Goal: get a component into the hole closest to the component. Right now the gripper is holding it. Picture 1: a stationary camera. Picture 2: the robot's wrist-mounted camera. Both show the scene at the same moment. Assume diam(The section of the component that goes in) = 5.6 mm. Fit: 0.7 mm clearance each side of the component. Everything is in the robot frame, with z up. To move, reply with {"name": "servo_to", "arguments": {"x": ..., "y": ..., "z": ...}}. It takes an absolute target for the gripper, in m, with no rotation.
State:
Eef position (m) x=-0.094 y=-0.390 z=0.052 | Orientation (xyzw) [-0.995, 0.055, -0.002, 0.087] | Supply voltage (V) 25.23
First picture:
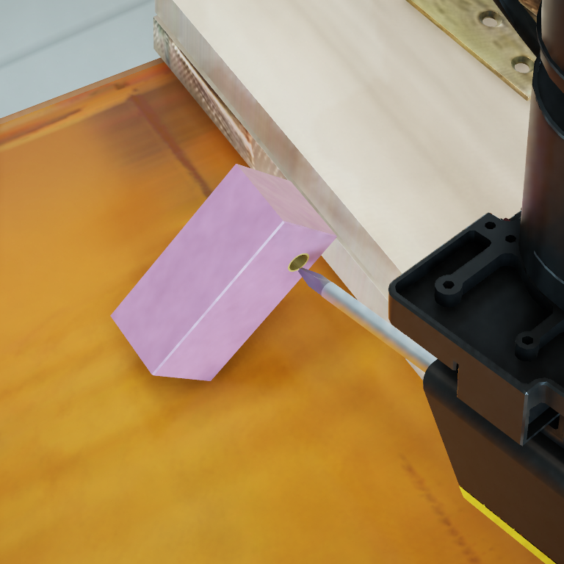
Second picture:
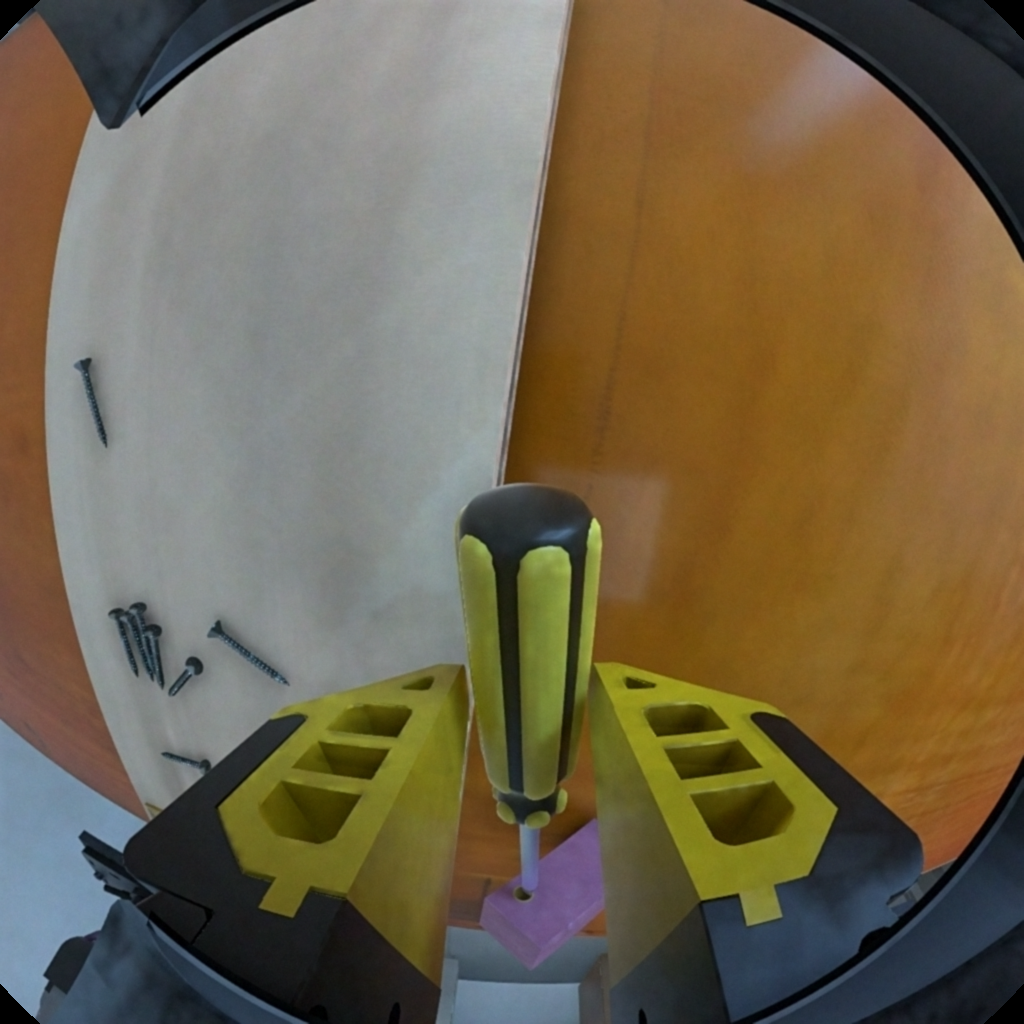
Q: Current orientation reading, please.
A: [-0.995, 0.055, -0.002, 0.087]
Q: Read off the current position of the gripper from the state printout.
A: x=-0.094 y=-0.390 z=0.052
